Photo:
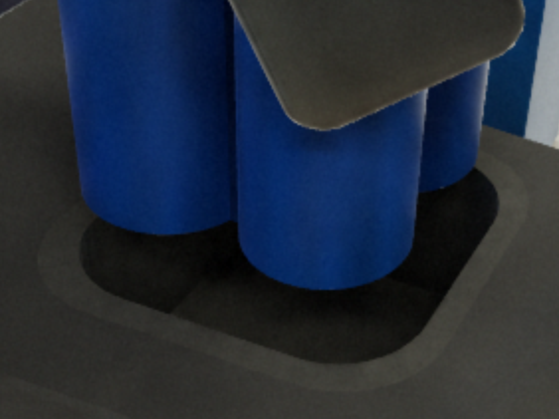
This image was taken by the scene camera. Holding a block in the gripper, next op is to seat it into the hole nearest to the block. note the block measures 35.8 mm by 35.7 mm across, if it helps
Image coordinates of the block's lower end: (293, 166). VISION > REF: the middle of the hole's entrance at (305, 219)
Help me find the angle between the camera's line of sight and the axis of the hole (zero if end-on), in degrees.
49°
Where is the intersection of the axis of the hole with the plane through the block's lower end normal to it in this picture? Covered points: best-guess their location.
(305, 205)
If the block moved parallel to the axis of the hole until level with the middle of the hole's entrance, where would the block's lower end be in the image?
(293, 180)
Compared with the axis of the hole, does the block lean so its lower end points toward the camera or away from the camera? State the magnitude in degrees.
0°
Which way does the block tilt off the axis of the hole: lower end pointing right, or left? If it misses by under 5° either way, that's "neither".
neither
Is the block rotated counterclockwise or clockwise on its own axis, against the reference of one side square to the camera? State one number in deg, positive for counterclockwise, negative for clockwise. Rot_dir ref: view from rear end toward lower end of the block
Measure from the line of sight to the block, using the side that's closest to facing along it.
-29
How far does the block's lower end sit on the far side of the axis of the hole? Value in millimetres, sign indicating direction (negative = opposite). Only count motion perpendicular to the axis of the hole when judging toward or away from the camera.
7.0
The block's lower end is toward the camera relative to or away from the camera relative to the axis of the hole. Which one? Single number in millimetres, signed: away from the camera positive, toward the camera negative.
7.0
